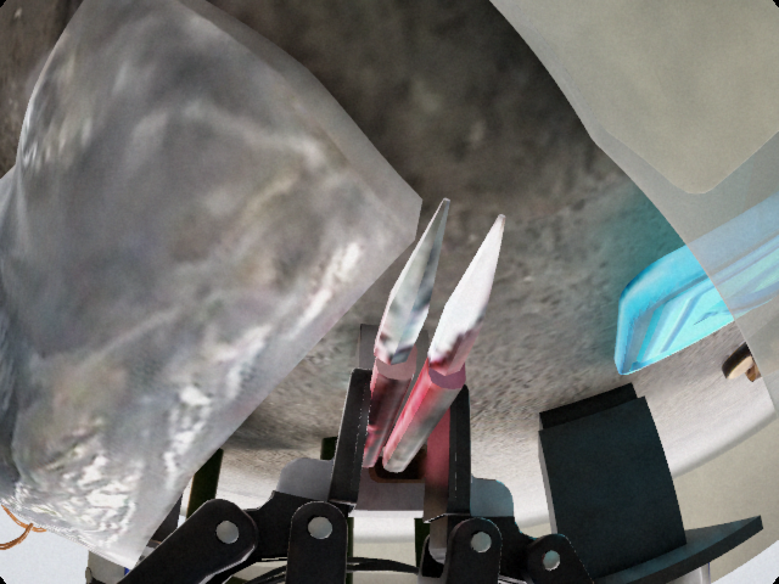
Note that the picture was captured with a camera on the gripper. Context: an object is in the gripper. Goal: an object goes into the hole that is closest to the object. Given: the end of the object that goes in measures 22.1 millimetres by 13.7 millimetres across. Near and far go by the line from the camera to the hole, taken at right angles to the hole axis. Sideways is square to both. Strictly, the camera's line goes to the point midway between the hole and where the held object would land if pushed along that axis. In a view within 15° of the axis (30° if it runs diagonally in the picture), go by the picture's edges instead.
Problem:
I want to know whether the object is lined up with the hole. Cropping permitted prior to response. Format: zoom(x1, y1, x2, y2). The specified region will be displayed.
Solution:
zoom(270, 300, 470, 500)
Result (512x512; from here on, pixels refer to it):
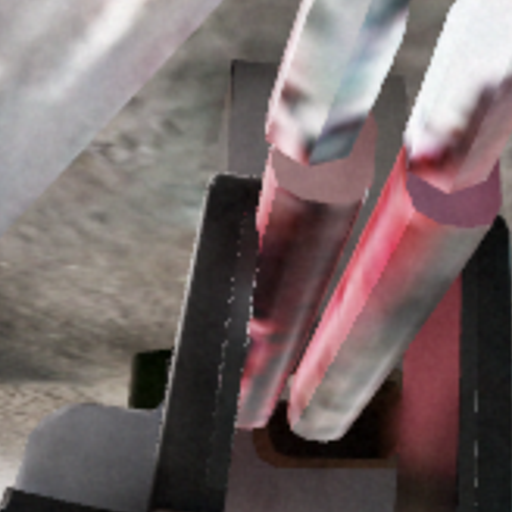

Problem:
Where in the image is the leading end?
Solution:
(283, 395)

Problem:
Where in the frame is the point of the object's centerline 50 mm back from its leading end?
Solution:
(359, 229)

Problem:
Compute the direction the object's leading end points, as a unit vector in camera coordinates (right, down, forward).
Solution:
[-0.19, 0.75, 0.64]

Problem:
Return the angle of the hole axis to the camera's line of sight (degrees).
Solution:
19°

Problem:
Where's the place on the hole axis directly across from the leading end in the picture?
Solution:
(354, 397)

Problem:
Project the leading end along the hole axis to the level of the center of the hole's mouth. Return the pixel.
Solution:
(271, 414)

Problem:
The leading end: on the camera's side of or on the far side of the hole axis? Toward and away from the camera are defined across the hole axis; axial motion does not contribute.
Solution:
camera's side

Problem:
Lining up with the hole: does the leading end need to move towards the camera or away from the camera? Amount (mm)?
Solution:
away, 6 mm

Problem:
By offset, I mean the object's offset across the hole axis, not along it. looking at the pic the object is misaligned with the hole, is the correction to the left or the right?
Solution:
to the right

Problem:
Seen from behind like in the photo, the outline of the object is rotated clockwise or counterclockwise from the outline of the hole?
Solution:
clockwise

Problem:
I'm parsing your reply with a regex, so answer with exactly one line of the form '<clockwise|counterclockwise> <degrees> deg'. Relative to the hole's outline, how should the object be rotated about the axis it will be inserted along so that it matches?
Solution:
counterclockwise 7 deg

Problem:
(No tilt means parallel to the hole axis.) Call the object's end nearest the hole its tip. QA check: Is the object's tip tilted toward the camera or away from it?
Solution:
The tip is tilted 4° toward the camera.

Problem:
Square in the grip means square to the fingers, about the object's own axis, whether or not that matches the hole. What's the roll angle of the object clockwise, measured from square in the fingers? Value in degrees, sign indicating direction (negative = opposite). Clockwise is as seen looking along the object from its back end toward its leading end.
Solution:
0

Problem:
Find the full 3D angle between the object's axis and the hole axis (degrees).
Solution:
5°
